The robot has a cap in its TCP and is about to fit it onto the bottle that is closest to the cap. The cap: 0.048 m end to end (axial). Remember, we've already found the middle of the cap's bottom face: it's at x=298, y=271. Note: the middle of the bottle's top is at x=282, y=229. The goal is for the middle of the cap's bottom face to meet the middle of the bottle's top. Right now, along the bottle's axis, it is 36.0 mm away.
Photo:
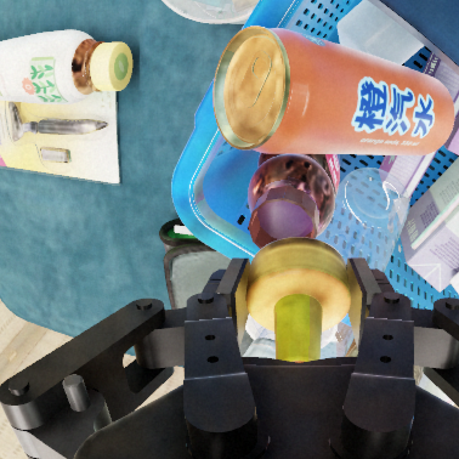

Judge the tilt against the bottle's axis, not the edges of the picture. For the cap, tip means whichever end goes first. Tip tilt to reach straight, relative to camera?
8° away from the camera.
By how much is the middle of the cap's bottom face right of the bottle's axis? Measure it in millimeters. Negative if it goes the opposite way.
+11.5
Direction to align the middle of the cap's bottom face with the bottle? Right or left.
Left
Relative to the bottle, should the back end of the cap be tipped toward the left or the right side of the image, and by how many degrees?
Toward the left side, 8 degrees
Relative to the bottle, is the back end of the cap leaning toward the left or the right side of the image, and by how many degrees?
Toward the right side, 8 degrees
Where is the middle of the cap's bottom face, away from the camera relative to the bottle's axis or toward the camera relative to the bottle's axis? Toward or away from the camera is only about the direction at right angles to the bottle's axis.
Toward
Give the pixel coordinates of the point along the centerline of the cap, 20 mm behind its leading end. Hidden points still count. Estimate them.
x=298, y=308
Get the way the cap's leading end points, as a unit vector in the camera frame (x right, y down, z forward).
[0.02, -0.59, 0.81]
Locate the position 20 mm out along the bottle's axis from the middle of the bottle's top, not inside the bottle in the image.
x=276, y=251
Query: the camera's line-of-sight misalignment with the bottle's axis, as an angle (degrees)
31
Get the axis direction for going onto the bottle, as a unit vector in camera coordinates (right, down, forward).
[0.13, -0.45, 0.88]
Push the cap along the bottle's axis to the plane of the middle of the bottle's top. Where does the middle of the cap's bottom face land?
x=305, y=229
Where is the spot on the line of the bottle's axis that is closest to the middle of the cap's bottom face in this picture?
x=270, y=271
